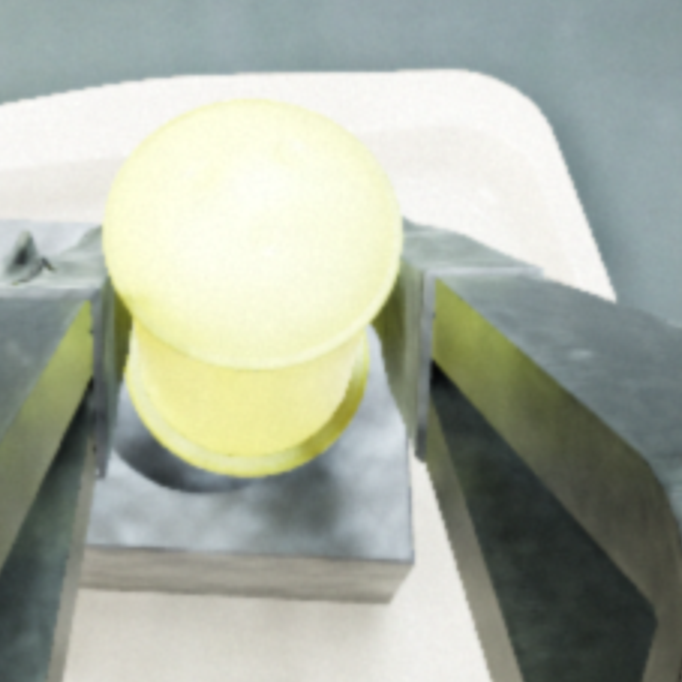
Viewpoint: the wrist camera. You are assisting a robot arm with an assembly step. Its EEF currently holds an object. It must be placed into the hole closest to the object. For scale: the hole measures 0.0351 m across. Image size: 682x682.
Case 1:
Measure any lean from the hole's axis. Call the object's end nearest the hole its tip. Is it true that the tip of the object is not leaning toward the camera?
Yes
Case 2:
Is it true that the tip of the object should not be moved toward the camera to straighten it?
No
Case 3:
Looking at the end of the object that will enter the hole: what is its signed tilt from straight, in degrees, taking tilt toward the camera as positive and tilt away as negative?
-2°
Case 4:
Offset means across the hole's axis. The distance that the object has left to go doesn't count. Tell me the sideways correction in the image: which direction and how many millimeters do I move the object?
Left, 5.6 mm
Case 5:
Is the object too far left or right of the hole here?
right
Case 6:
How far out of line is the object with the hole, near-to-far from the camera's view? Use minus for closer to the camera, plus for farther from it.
-1.8 mm
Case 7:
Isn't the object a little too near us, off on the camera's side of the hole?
Yes
